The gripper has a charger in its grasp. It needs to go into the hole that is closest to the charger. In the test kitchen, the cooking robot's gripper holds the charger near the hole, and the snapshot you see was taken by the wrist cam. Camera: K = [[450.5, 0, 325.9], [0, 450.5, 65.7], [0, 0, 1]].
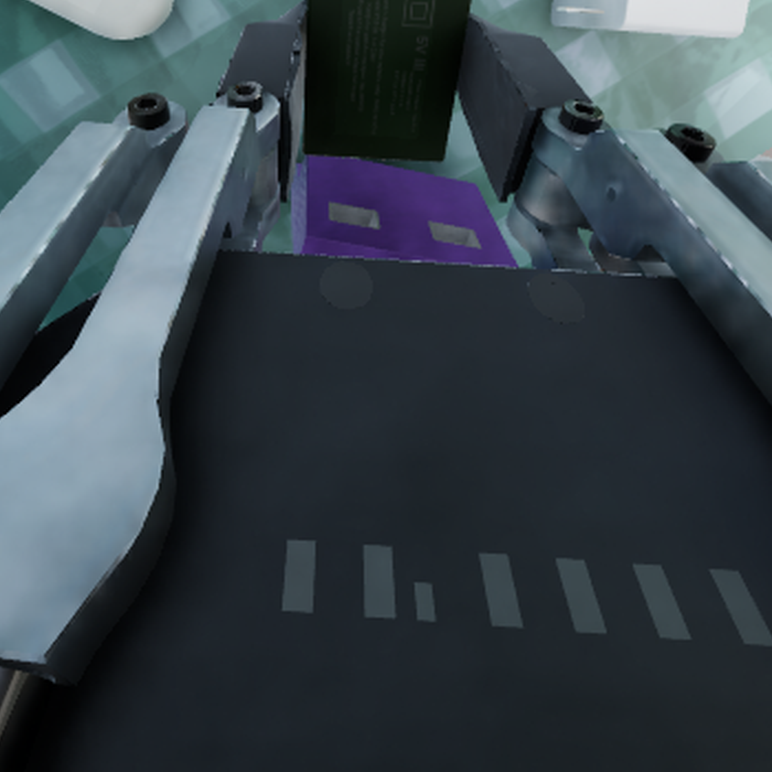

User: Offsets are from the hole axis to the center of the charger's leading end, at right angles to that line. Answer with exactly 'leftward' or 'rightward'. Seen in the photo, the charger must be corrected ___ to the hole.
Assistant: rightward

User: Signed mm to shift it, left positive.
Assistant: -4.3 mm

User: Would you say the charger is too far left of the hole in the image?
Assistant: Yes

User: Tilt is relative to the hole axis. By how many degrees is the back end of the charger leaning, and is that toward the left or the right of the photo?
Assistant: 12°, toward the left.

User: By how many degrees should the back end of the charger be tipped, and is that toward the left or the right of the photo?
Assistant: 12°, toward the right.

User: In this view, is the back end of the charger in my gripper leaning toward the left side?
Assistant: Yes
